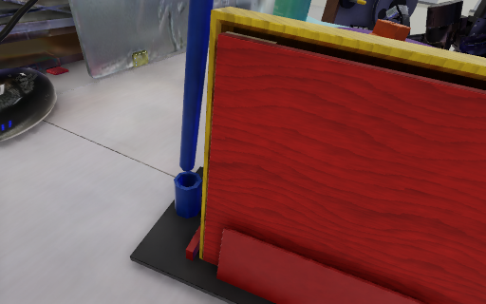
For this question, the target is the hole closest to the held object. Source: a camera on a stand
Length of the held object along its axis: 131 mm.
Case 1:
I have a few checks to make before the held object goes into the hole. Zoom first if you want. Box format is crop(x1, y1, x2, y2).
crop(140, 130, 240, 230)
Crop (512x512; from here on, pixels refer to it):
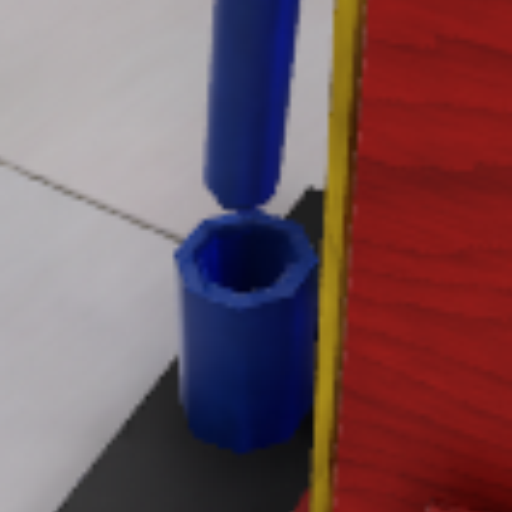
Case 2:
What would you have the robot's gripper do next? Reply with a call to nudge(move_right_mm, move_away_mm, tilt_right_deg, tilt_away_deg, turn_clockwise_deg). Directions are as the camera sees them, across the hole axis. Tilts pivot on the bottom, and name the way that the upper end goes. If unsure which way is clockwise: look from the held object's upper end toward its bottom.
nudge(0.7, 3.9, -4, 4, 0)
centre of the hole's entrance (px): [246, 255]
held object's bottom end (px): [240, 194]
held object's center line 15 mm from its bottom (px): [248, 104]
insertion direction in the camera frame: [-0.13, 0.79, 0.60]
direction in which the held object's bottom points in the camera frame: [-0.21, 0.75, 0.63]
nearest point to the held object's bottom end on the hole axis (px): [246, 174]
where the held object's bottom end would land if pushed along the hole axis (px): [241, 276]
